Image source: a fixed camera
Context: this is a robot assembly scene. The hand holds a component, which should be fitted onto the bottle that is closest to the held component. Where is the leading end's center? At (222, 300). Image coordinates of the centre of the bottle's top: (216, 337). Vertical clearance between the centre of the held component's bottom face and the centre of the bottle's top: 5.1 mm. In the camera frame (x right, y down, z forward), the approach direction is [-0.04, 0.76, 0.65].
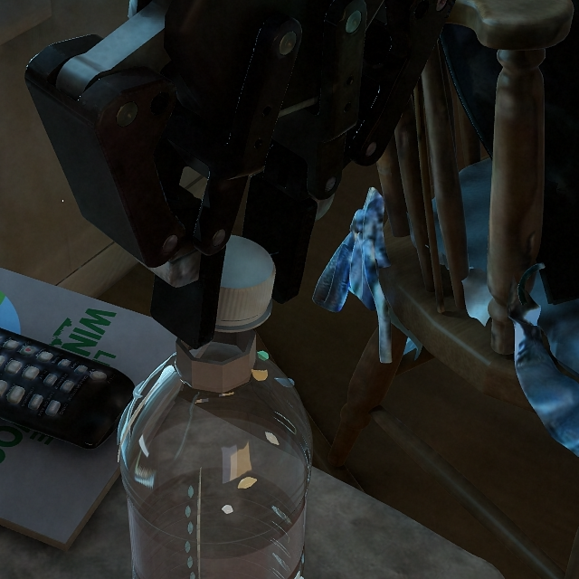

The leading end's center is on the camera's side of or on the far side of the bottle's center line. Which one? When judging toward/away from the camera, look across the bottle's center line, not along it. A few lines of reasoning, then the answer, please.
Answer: Leading end at (222, 300), bottle at (216, 337)
Gap along the axis ≈ 5.1 mm
Pushed straight on, it lands at (223, 312)
Its miss has a component of 24.4 px away from the camera
Scale that way ≈ 2.2 px/mm
Offset = 24.4 / 2.2 = 11.1 mm
Final answer: far side
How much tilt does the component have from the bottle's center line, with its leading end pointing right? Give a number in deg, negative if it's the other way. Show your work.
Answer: Leading end at (222, 300)
10 mm back along its center line: (227, 275)
If it were straight, that would be at (222, 275)
The difference has a component of 4.3 px right
At about 3.31 px/mm, that's 4.3 / 3.31 = 1.3 mm
Its back end leans asin(1.3 / 10) = 7° that way, so its leading end points left
Final answer: -7
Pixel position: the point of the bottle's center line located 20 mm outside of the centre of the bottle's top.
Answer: (215, 287)
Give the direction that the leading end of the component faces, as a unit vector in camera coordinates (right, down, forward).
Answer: [-0.16, 0.78, 0.61]
